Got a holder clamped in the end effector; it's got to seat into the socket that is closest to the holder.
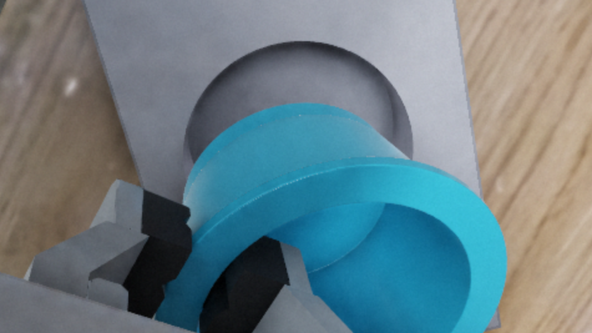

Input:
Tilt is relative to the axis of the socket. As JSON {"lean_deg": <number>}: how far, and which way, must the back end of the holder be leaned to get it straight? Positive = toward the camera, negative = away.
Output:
{"lean_deg": 17}
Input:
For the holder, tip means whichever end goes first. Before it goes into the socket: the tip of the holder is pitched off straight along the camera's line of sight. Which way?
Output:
Toward the lens
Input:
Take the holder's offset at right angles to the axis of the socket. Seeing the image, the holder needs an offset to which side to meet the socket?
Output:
The right
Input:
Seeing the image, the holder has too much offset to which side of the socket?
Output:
The left
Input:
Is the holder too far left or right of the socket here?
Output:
left
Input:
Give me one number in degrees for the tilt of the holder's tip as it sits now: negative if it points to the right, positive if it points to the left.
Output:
+4°
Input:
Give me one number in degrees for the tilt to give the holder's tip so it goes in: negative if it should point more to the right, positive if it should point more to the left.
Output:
-4°
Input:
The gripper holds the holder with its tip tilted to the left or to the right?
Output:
The tip is tilted to the left.
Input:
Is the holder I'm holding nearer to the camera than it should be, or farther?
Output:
It's farther than it should be.
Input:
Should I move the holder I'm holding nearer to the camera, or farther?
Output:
I should move it nearer.
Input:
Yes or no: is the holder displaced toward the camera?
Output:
No
